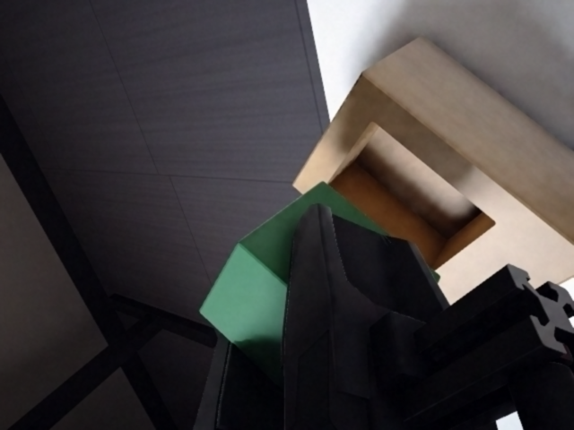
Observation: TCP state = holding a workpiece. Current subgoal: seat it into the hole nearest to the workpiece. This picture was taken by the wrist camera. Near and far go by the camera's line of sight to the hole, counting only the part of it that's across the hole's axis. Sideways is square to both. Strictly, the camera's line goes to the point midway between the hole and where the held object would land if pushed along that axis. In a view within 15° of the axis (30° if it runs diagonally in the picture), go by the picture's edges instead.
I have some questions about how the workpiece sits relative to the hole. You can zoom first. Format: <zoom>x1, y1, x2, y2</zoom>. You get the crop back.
<zoom>224, 50, 574, 400</zoom>
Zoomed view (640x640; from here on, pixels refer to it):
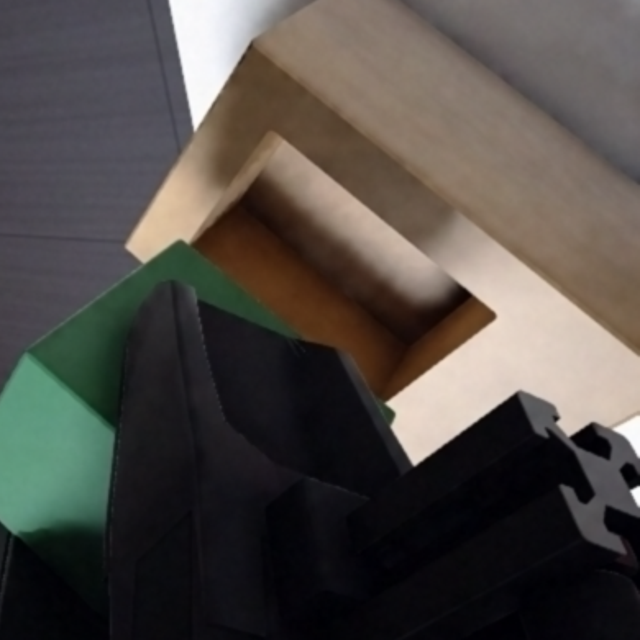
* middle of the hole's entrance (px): [323, 281]
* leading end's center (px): [238, 378]
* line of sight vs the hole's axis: 37°
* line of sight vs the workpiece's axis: 37°
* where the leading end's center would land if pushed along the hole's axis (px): [305, 295]
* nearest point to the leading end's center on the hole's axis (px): [256, 363]
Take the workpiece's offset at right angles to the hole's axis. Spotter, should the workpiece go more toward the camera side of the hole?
Yes
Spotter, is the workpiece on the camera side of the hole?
No
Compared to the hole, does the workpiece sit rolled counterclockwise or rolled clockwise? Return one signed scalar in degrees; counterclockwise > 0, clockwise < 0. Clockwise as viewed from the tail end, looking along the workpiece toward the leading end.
3
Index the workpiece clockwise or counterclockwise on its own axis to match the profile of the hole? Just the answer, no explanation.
clockwise
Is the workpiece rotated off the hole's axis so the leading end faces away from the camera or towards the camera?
away
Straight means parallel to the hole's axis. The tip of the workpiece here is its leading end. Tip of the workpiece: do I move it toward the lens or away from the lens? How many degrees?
Toward the lens, 9°
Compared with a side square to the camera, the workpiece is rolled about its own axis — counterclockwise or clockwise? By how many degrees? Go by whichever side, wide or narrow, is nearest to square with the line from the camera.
0°
